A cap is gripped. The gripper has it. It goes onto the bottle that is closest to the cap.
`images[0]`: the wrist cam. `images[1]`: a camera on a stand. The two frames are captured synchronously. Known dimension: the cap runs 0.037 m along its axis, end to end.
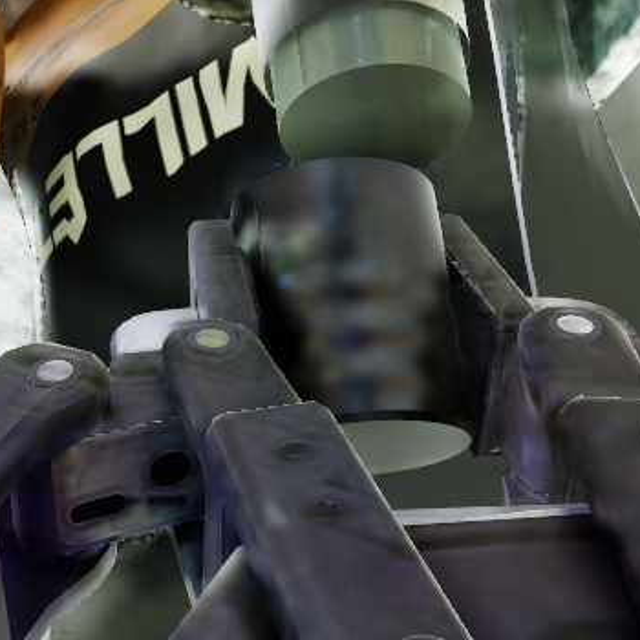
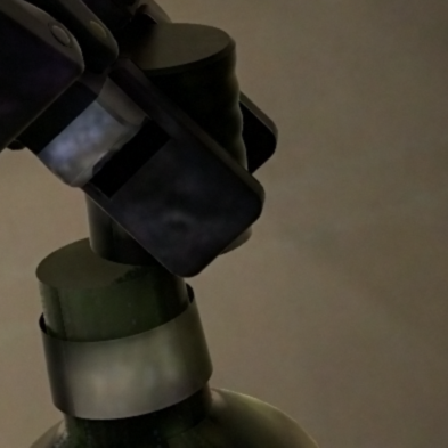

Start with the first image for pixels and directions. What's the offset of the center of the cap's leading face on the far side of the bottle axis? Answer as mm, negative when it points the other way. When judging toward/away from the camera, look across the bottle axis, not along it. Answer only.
13

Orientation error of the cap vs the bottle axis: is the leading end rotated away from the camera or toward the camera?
Toward

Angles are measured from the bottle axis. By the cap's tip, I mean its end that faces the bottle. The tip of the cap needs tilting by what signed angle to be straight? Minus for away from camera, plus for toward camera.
-5°

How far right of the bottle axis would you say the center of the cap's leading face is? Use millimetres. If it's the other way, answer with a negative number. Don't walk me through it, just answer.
-8

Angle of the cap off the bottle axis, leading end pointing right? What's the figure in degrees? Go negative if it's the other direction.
0
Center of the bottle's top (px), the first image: (374, 126)
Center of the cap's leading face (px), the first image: (331, 208)
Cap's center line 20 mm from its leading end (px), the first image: (347, 331)
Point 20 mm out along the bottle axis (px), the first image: (393, 245)
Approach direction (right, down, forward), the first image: [-0.01, -0.84, 0.55]
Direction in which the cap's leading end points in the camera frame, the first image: [-0.04, -0.88, 0.47]
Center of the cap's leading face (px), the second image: (171, 235)
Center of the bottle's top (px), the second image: (106, 258)
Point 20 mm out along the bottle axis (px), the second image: (85, 162)
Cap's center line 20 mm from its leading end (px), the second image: (161, 135)
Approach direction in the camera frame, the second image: [0.20, 0.92, 0.33]
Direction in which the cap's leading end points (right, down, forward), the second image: [0.11, 0.94, 0.33]
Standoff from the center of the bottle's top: 5 mm
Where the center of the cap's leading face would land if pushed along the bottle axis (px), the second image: (176, 258)
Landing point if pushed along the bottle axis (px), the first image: (327, 182)

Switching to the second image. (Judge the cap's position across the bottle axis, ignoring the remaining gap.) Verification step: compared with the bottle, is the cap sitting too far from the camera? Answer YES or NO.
NO
